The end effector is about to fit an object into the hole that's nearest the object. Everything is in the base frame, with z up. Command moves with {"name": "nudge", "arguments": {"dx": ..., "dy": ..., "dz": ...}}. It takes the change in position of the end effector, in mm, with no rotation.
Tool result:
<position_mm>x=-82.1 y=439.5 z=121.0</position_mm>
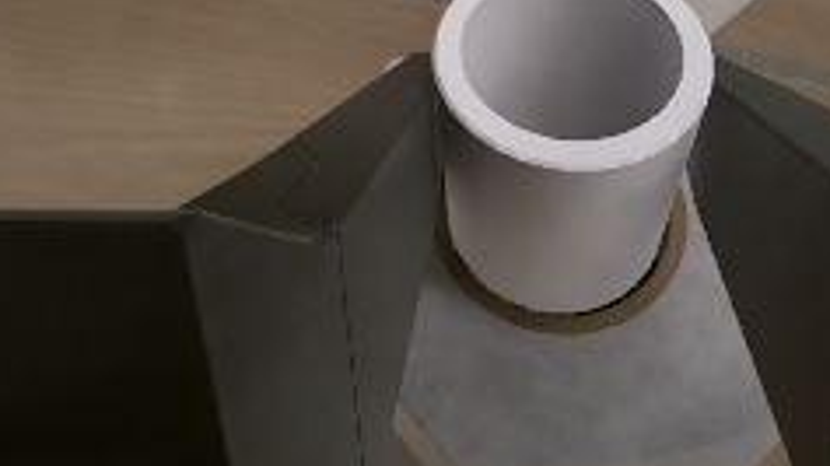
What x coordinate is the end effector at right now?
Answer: -82.1 mm
